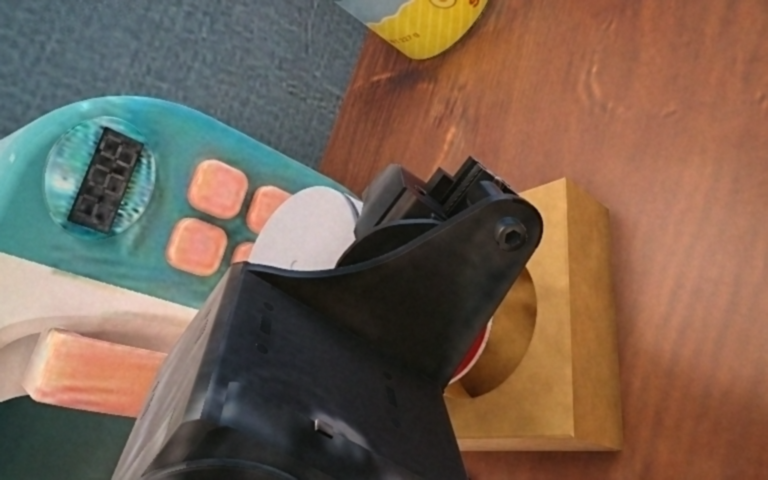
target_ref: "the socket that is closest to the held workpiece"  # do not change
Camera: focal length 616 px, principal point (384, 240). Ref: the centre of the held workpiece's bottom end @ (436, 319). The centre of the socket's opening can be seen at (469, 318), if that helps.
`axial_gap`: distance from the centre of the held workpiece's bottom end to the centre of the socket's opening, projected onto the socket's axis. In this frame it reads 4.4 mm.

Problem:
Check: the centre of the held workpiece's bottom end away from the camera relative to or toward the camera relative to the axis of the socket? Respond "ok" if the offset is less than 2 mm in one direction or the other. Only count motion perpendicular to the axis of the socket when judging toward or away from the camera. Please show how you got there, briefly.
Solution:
Leading end at (436, 319), socket at (469, 318)
Gap along the axis ≈ 4.4 mm
Pushed straight in, it lands at (445, 323)
Its miss has a component of 20.5 px away from the camera
Scale that way ≈ 2.29 px/mm
Offset = 20.5 / 2.29 = 9.0 mm
Final answer: Away

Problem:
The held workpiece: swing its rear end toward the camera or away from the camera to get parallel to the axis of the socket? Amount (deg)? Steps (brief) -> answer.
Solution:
If it were straight, the held workpiece would be seen about 45° from end-on
It's seen about 41° from end-on
Its rear end leans 45 - 41 = 4° toward the camera, so its leading end points away from the camera
Final answer: 4° away

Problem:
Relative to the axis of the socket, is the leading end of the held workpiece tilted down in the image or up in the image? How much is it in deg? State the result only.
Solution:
0°

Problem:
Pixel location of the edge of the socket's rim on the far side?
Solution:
(419, 299)

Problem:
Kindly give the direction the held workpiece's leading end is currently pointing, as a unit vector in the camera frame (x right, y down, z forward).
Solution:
[0.67, 0.32, 0.67]

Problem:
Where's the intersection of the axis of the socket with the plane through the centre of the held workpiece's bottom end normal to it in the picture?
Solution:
(460, 315)
